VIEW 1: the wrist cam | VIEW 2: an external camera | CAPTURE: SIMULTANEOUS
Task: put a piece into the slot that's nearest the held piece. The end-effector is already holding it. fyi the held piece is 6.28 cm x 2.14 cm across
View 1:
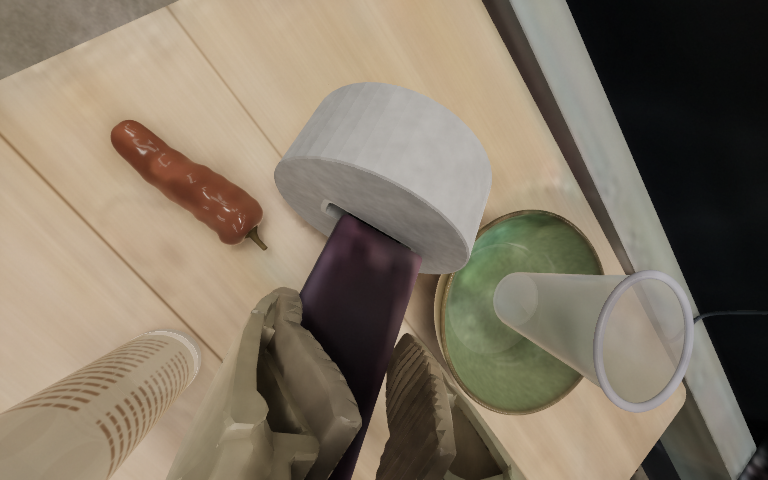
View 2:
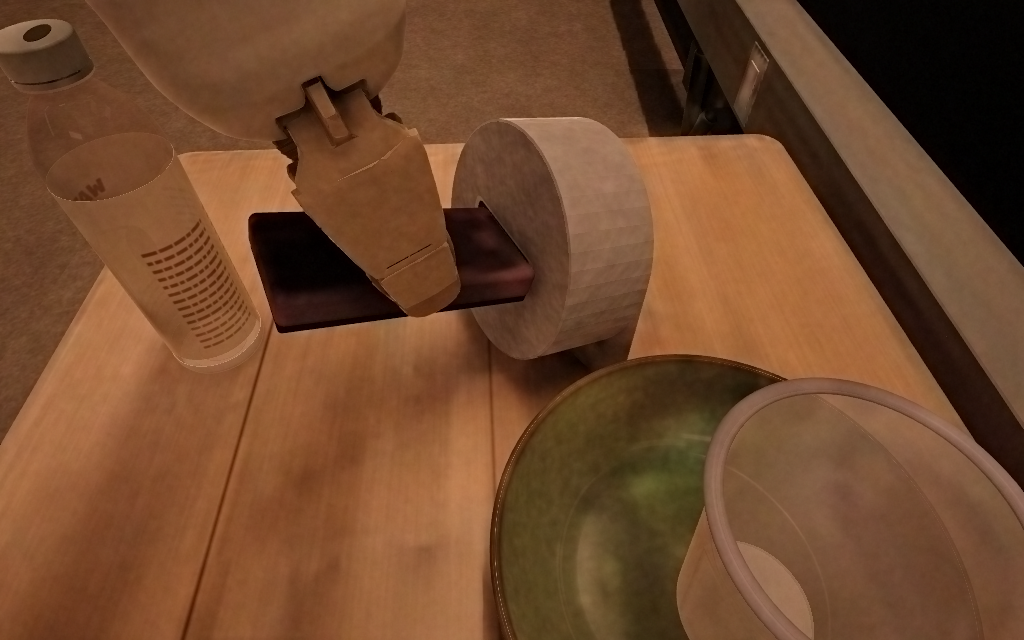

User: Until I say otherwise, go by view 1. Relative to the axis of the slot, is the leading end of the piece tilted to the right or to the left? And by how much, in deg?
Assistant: Left, 1°
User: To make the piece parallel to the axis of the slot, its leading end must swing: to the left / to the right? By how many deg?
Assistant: Right, 1°
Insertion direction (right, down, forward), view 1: [0.39, -0.86, 0.34]
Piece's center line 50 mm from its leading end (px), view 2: [425, 258]
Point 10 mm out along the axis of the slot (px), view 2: [484, 246]
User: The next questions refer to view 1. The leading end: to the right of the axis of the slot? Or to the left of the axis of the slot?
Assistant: Right
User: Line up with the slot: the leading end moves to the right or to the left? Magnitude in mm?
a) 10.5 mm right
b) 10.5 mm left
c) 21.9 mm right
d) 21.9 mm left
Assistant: b
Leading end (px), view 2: [506, 252]
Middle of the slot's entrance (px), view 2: [500, 244]
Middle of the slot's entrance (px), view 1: [367, 230]
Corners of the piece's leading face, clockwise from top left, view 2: [487, 206], [538, 273], [526, 301], [478, 234]
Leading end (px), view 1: [380, 238]
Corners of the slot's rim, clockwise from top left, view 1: [329, 201], [413, 249], [399, 253], [323, 211]
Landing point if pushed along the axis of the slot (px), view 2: [508, 252]
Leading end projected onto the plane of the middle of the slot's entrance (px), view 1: [381, 236]
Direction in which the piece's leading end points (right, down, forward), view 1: [0.35, -0.84, 0.42]
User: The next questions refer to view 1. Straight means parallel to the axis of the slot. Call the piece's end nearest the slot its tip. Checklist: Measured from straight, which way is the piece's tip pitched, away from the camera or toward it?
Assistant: The tip is pitched 5° away from the camera.
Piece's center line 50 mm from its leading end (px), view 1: [351, 307]
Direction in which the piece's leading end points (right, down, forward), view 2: [0.84, -0.13, 0.53]
